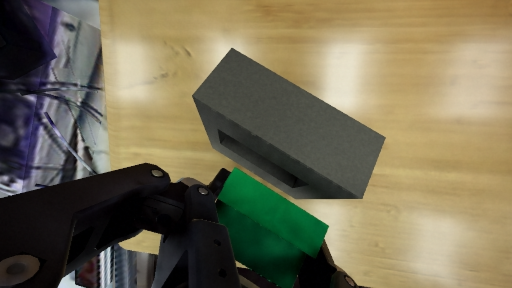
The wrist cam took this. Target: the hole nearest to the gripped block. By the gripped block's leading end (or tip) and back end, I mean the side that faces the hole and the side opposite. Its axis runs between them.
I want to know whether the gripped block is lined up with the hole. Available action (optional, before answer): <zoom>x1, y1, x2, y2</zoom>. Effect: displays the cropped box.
<zoom>140, 8, 420, 288</zoom>
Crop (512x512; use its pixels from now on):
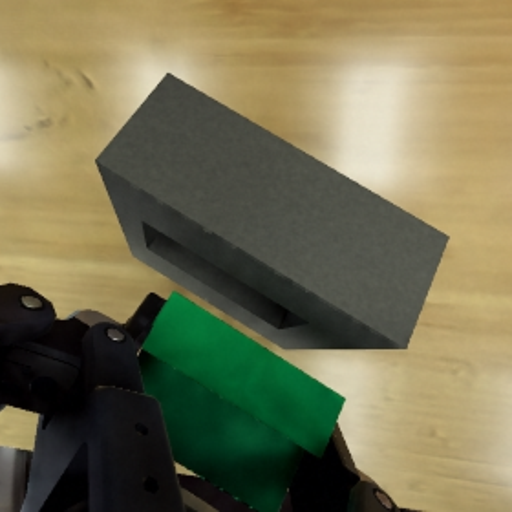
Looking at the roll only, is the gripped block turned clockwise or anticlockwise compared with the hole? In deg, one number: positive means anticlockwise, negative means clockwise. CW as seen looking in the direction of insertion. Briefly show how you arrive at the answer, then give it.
Across its leading end, its midline runs from [169, 295] to [322, 391]
Matched to the hole, that would run from [169, 296] to [326, 392]
So it's rolled about 5° clockwise
Answer: -5
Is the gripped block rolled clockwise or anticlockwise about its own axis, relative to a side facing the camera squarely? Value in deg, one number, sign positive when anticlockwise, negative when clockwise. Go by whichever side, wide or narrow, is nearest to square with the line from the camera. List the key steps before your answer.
Across its leading end, its midline runs from [169, 295] to [322, 391]
Square to the camera, that would run from [170, 299] to [332, 393]
So it's rolled about 15° clockwise
Answer: -15
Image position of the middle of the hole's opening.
[217, 281]
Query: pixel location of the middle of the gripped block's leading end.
[246, 343]
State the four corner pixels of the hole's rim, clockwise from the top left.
[140, 219], [310, 323], [278, 329], [147, 248]
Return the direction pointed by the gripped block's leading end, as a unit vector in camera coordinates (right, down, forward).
[0.50, -0.81, 0.30]
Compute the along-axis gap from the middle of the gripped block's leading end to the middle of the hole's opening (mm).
16.0
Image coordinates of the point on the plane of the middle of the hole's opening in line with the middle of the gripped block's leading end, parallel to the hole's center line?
[268, 304]
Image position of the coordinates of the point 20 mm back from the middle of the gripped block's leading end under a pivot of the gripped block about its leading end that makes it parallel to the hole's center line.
[217, 398]
